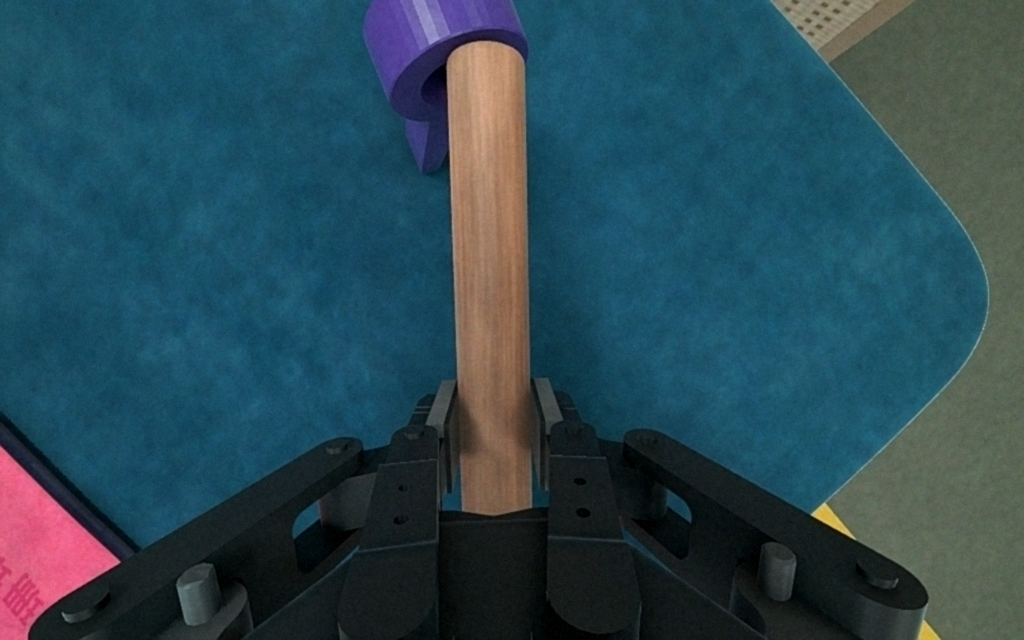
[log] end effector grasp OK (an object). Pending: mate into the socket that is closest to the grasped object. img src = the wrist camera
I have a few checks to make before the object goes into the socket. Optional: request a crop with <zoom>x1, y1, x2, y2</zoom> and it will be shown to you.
<zoom>310, 0, 700, 390</zoom>
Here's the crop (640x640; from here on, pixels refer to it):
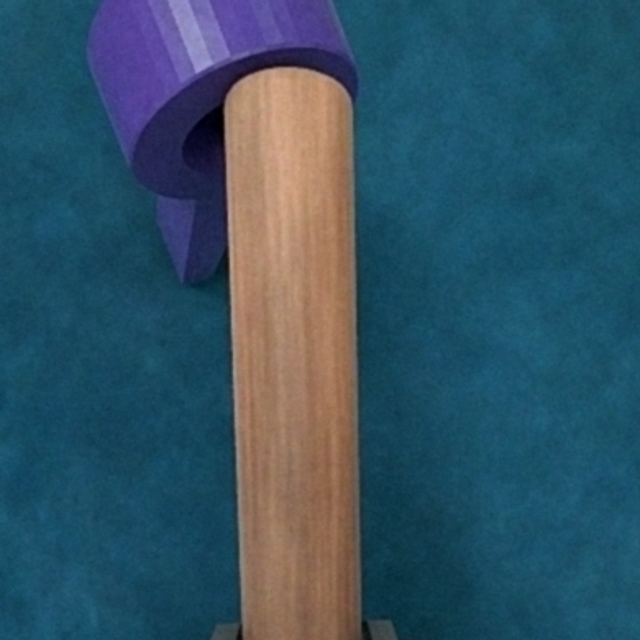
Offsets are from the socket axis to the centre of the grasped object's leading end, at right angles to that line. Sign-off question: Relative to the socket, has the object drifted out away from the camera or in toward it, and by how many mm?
In toward the camera, 16 mm
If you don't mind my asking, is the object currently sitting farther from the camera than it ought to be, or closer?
closer
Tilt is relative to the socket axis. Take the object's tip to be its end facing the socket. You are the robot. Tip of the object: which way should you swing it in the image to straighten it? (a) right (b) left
b
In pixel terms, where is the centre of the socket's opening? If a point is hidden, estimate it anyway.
[247, 134]
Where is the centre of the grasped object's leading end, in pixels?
[288, 96]
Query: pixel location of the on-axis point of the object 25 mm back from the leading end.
[291, 229]
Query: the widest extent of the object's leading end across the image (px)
123 px
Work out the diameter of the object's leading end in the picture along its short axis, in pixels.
63 px
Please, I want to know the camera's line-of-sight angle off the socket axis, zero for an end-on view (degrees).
64°
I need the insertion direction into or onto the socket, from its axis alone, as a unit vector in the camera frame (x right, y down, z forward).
[-0.37, -0.93, -0.06]
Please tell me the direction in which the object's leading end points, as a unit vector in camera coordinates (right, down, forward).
[-0.02, -0.99, -0.10]
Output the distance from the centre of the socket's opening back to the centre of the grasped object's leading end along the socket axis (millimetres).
5 mm
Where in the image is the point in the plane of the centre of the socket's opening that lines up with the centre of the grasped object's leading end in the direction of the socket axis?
[279, 72]
